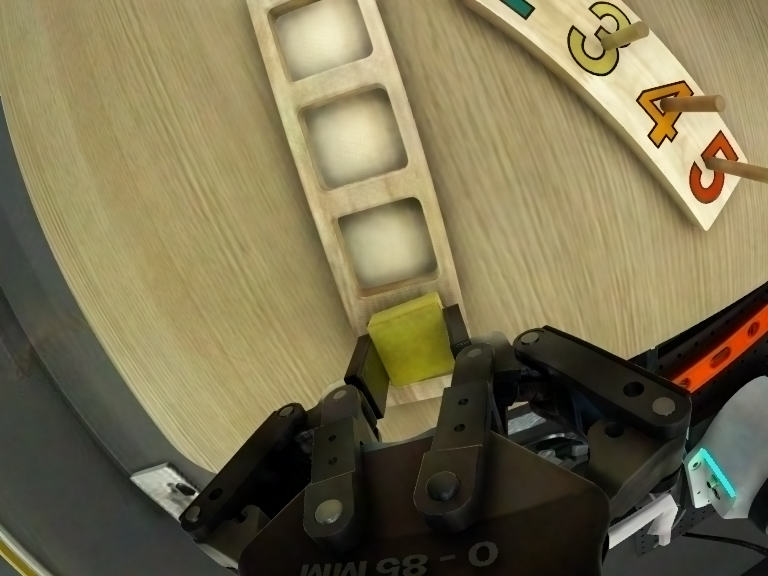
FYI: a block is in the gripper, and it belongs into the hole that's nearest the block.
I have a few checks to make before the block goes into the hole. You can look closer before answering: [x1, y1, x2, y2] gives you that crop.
[340, 230, 540, 430]
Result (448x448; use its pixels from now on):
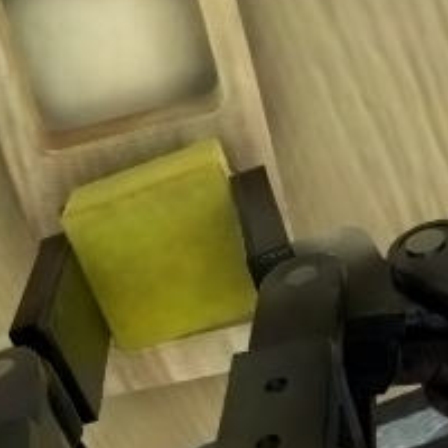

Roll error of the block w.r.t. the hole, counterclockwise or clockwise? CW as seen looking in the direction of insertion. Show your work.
Across its leading end, its midline runs from (100, 254) to (243, 204)
Matched to the hole, that would run from (97, 246) to (246, 213)
So it's rolled about 7° counterclockwise
So: counterclockwise

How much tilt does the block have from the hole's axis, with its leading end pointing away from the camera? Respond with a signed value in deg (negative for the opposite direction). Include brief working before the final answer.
Leading end at (171, 230)
10 mm back along its center line: (169, 249)
If it were straight, that would be at (171, 253)
The difference has a component of 4.3 px closer to the camera
At about 4.57 px/mm, that's 4.3 / 4.57 = 0.9 mm
Its tail end leans asin(0.9 / 10) = 5° that way, so its leading end points farther from the camera
So: 5

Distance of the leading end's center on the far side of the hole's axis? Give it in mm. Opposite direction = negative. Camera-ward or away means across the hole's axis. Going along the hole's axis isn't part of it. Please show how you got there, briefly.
Leading end at (171, 230), hole at (171, 264)
Gap along the axis ≈ 6.0 mm
Pushed straight in, it lands at (170, 217)
Its miss has a component of 47.5 px closer to the camera
Scale that way ≈ 4.17 px/mm
Offset = 47.5 / 4.17 = 11.4 mm
So: -11.4
